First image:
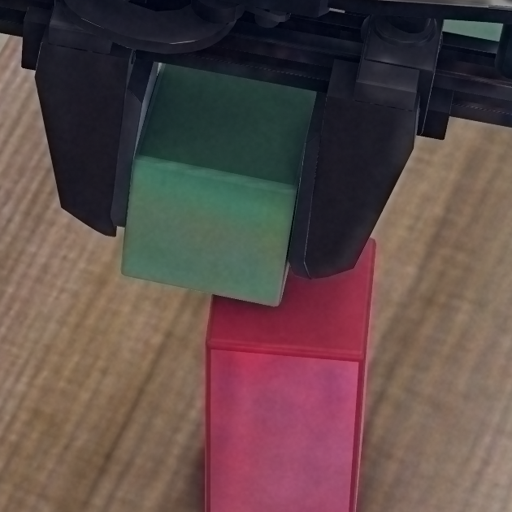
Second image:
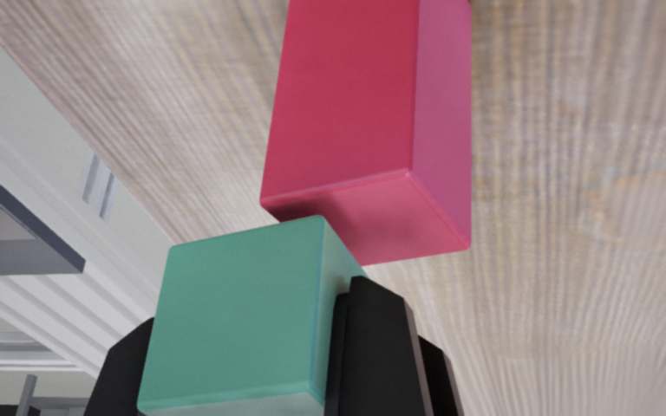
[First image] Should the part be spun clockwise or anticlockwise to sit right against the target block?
anticlockwise

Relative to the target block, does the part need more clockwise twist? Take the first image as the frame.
No.

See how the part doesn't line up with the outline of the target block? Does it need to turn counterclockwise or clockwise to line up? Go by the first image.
counterclockwise

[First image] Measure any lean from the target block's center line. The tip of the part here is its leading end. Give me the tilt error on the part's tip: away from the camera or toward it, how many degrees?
Toward the camera, 5°

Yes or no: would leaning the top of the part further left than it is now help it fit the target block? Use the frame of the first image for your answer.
yes

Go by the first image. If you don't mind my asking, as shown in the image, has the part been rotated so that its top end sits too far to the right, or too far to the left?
Its top end sits 5° too far to the right.

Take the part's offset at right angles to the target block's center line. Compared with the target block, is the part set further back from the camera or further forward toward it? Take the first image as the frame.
Further back

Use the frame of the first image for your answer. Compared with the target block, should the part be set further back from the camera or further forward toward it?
Further forward

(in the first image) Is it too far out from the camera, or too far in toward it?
Too far out from the camera, 5.0 mm.

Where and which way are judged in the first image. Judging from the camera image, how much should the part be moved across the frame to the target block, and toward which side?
14.5 mm toward the right

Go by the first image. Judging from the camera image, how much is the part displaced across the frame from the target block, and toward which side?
14.5 mm toward the left

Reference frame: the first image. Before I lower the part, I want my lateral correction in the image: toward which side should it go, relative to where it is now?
The right.
